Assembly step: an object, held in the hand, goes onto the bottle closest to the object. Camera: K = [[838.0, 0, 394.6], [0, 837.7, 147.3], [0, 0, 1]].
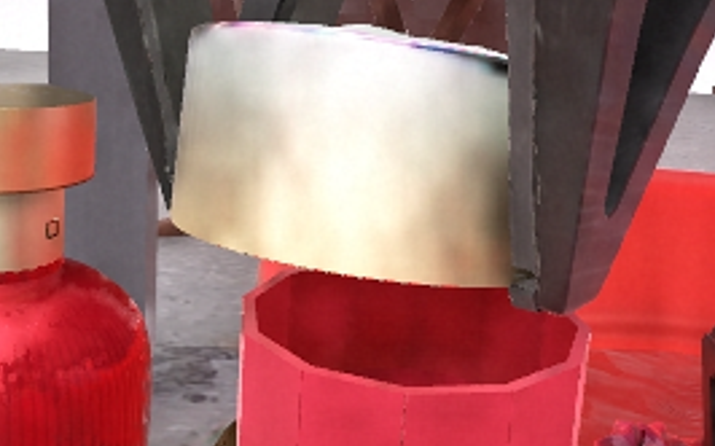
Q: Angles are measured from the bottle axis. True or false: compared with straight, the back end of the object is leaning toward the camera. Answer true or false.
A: false
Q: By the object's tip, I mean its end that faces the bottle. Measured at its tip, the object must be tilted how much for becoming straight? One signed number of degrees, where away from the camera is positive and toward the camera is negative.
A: +8°
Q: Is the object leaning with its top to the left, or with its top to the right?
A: Top to the right
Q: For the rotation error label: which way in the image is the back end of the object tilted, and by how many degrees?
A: Right, 5°
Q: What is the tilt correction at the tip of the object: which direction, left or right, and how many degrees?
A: Right, 5°
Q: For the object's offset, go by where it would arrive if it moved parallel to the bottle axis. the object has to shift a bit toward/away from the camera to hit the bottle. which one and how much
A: toward, 4.5 mm
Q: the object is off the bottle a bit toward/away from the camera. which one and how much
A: away, 4.5 mm
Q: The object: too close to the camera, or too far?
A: Too far
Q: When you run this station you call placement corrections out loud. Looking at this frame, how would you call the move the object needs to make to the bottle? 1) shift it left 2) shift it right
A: 2
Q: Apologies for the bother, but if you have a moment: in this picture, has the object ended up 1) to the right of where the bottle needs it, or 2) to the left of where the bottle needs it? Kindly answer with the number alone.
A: 2
